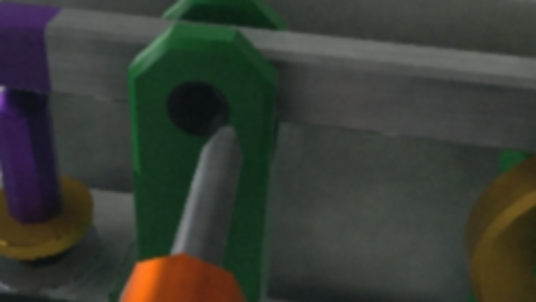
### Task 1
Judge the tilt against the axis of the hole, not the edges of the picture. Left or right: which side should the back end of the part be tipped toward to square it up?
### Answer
Left
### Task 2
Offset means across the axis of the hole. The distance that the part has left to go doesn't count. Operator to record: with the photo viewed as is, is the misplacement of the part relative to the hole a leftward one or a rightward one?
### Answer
Rightward
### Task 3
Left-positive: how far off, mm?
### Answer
-6 mm
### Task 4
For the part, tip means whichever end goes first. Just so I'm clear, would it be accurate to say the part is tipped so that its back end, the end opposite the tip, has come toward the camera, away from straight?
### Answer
Yes
